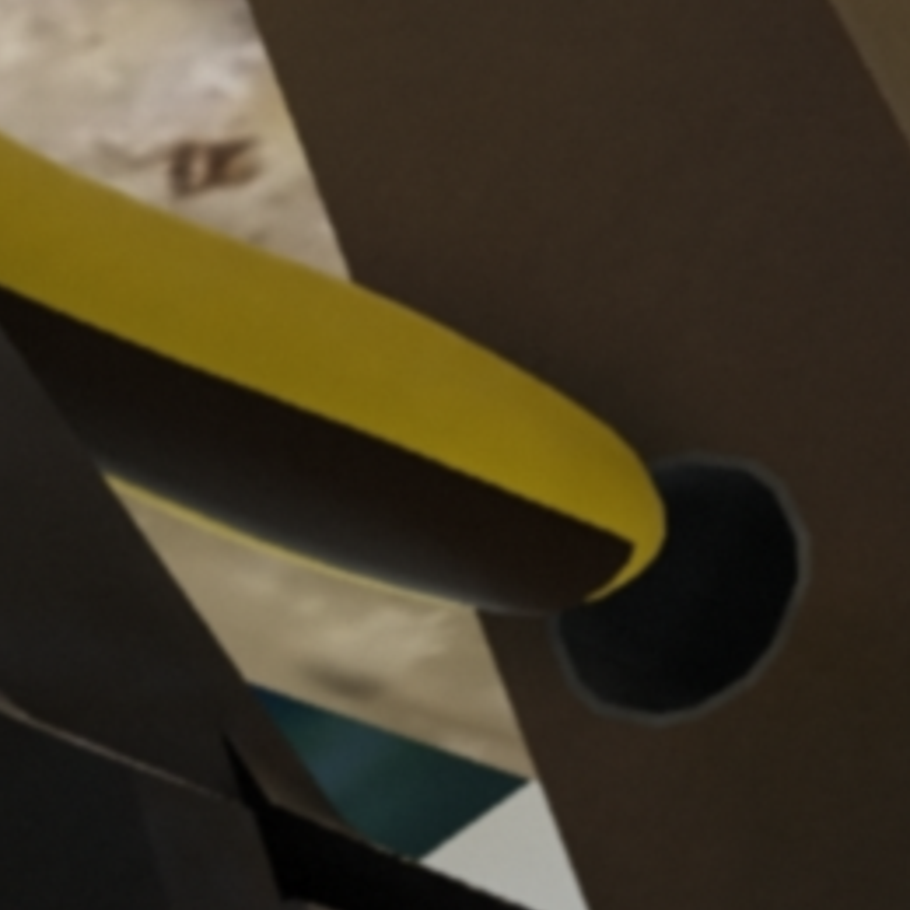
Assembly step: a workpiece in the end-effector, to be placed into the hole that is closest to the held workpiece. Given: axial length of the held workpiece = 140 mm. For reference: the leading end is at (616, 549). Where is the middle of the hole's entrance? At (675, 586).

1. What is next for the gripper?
Swing the workpiece's rear end 7.5° farther from the camera, pivoting on its leading end. Then push it straight in.
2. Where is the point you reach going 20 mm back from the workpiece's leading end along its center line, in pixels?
(388, 452)
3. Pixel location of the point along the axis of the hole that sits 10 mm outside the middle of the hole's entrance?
(552, 526)
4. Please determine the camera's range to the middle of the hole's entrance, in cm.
15.2 cm
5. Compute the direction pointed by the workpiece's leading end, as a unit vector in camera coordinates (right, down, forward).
[0.62, 0.34, 0.70]
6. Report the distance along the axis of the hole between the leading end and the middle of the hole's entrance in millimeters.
5.4 mm
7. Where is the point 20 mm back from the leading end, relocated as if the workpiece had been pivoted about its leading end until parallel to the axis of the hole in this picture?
(348, 415)
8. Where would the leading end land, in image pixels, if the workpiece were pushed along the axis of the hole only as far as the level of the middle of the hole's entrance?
(680, 581)
